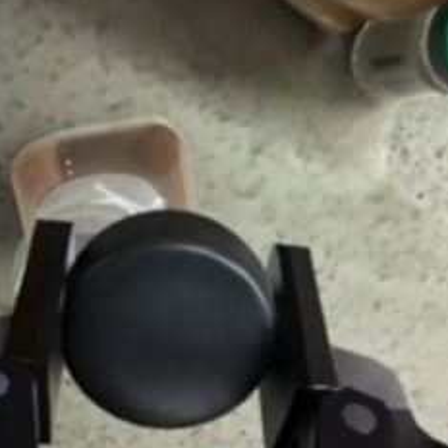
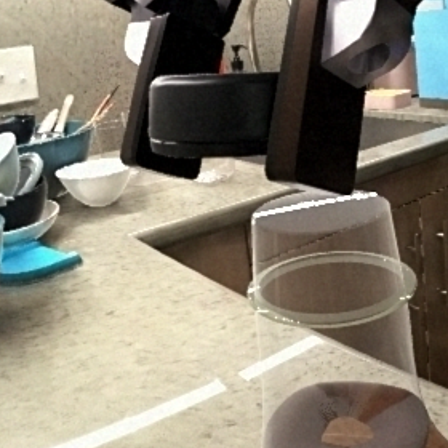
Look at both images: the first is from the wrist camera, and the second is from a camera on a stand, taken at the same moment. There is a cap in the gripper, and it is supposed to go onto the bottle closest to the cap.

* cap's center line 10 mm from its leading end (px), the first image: (167, 328)
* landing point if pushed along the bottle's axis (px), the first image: (164, 285)
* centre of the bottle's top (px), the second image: (320, 208)

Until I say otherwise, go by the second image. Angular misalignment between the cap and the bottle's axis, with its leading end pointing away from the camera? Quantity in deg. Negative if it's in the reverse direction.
-5

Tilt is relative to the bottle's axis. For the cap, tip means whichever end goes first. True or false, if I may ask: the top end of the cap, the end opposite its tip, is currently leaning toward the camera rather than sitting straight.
False
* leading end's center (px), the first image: (166, 306)
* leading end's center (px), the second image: (238, 146)
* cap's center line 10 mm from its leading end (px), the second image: (236, 101)

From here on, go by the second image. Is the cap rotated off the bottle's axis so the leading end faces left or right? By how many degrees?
left, 3 degrees

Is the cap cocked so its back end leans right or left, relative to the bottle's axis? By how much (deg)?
right, 3 degrees

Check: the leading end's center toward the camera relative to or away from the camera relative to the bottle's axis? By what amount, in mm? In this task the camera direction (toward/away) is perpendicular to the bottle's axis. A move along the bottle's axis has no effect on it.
away, 6 mm

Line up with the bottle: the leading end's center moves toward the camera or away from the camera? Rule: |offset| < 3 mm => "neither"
toward
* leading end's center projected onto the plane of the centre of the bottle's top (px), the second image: (246, 208)
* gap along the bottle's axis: 15 mm
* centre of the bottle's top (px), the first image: (86, 303)
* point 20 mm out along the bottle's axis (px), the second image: (311, 119)

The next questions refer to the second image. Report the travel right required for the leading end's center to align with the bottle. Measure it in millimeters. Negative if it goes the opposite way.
17

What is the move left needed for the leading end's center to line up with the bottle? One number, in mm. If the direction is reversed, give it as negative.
-17
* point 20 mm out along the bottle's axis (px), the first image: (76, 335)
